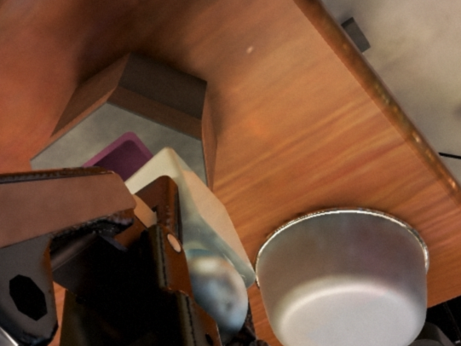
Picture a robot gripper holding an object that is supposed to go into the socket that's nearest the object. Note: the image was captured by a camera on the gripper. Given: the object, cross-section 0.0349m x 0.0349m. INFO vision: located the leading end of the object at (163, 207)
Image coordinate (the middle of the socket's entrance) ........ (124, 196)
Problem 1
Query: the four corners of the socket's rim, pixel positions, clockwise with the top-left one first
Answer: (61, 188), (130, 137), (186, 203), (119, 250)
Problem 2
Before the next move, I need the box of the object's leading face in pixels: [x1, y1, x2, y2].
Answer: [95, 143, 226, 266]
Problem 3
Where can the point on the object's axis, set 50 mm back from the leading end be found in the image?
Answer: (185, 269)
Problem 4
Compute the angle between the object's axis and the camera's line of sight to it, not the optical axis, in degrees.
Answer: 22°
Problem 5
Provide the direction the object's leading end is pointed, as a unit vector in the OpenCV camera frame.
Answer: [-0.23, -0.30, 0.93]
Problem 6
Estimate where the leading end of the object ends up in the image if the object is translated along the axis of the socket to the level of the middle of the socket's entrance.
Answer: (166, 181)
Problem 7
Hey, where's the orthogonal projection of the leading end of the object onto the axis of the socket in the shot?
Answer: (115, 223)
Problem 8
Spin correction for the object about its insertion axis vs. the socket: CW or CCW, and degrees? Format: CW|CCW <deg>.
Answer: CW 2
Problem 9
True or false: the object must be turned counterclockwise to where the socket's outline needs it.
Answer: False
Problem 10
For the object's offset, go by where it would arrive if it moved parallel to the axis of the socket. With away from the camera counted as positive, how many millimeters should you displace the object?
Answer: 10.9 mm
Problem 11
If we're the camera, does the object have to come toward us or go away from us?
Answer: away from us
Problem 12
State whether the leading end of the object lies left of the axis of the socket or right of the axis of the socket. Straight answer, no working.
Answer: Right
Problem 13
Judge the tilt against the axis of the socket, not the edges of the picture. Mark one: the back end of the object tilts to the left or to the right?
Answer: right
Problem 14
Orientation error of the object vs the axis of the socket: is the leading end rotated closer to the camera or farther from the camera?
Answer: Farther
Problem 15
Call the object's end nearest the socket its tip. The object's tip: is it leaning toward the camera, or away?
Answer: away
